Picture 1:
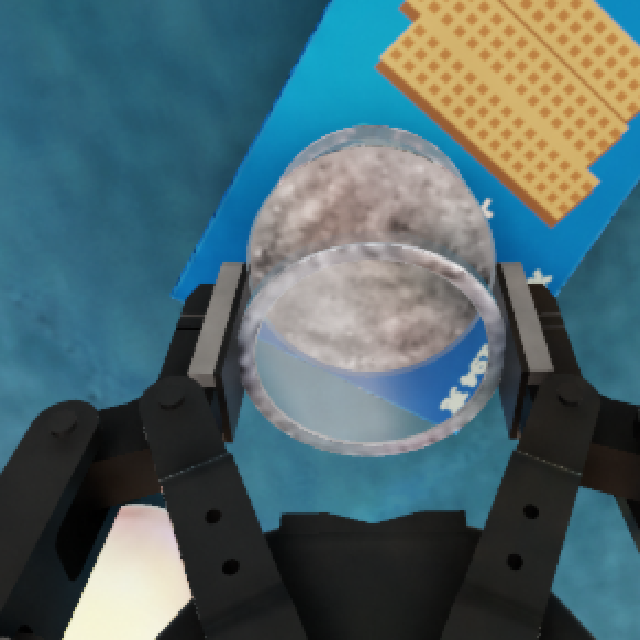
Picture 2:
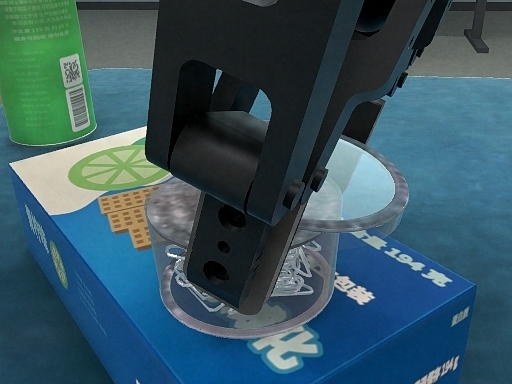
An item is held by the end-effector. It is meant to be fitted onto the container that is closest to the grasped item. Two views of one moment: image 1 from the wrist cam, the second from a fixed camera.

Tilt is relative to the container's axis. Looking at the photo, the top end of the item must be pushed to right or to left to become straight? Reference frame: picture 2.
left

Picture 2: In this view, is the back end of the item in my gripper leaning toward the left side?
No

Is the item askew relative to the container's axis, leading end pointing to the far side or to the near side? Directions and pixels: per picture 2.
far side

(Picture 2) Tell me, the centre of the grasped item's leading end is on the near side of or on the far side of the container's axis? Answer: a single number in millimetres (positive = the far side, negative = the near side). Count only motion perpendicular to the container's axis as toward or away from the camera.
-6.4

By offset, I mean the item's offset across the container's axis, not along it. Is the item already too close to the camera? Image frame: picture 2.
Yes

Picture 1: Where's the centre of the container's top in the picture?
[371, 265]

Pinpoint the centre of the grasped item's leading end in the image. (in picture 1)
[372, 342]

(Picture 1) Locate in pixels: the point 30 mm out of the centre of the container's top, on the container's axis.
[371, 322]

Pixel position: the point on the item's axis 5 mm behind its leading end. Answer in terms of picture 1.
[373, 356]

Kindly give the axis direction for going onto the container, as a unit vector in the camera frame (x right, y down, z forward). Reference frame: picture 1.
[-0.04, -0.31, 0.95]

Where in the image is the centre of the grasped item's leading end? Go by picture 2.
[295, 184]

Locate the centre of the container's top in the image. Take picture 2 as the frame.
[244, 200]

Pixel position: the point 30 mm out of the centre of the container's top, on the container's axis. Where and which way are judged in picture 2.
[240, 102]

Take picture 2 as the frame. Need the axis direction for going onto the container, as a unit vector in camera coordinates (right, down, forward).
[0.03, 0.89, 0.45]

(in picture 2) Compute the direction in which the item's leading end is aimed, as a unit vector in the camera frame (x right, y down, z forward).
[-0.15, 0.85, 0.50]

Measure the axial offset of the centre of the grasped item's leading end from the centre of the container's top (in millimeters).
8.0 mm

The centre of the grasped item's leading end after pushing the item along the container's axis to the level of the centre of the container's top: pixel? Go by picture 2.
[295, 209]

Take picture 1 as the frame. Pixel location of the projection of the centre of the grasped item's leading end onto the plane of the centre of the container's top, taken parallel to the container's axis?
[372, 327]

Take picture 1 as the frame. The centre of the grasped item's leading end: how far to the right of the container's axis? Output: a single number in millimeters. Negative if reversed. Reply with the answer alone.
0.3
